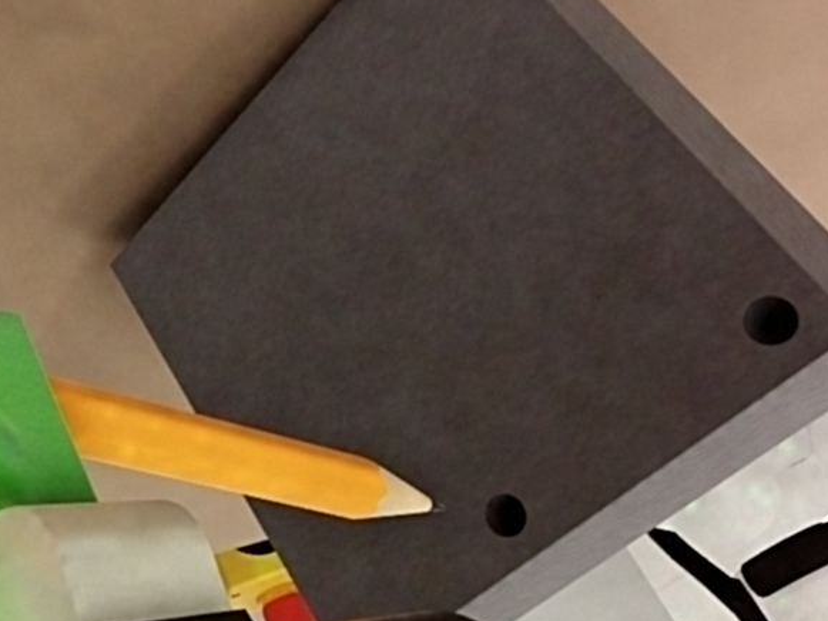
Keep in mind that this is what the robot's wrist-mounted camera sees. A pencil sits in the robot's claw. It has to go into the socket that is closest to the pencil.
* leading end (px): (446, 509)
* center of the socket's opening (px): (505, 515)
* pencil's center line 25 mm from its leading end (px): (307, 475)
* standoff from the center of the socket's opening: 21.1 mm
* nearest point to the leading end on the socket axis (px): (418, 521)
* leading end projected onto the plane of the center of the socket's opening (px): (532, 504)
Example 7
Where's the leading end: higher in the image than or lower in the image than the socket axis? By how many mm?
1.3 mm higher
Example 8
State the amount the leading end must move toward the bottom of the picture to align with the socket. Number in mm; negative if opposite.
+1.3
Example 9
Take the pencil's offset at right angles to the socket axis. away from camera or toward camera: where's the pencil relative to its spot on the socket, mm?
toward camera, 4.1 mm
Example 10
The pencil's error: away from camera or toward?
Toward the camera.
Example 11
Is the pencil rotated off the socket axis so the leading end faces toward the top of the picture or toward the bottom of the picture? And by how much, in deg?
11° down
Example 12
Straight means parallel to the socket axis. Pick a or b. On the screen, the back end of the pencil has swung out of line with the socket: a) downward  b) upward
b
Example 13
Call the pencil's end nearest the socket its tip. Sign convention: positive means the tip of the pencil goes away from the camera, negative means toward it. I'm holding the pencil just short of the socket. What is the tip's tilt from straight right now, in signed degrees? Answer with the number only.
-5
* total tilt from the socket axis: 12°
